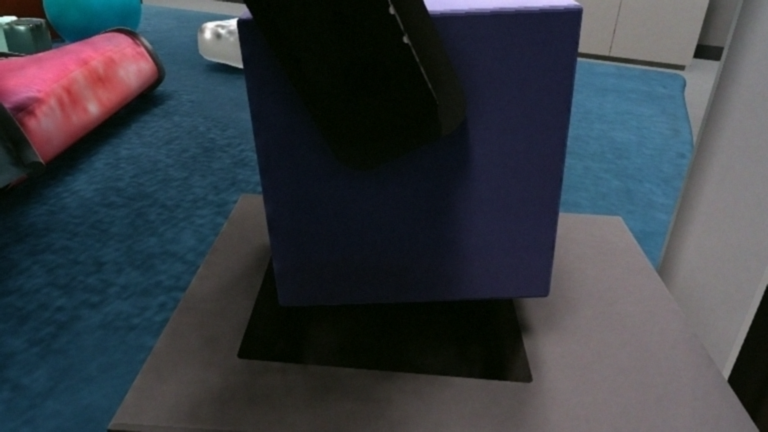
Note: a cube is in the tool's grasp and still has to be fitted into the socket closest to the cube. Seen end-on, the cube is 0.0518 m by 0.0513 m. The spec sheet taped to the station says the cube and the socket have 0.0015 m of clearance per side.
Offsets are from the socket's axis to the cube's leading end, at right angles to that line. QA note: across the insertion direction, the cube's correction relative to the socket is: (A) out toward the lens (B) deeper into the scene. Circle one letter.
A

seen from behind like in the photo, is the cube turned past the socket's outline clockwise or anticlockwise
anticlockwise

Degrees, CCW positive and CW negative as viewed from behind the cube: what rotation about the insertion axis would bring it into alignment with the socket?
-4°

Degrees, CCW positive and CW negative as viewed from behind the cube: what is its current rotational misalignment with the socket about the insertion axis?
4°

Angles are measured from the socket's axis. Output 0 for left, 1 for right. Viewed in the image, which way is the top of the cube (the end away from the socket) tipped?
0

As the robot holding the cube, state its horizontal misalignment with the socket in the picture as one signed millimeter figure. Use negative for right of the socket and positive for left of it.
-3 mm

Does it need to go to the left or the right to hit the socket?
left

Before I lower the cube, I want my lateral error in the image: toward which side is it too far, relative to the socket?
The right.
